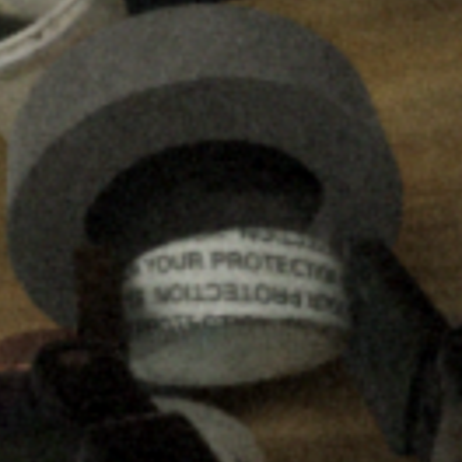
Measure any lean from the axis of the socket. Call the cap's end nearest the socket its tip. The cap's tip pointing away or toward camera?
toward

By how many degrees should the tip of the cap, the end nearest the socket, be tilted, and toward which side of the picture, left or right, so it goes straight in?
3° to the left

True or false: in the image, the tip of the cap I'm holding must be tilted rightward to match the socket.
False

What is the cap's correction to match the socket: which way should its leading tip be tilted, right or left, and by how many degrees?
Left, 3 degrees

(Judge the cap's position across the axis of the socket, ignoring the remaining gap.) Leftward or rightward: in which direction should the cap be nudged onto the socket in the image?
Leftward

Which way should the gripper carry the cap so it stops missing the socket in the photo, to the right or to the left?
It should carry it to the left.
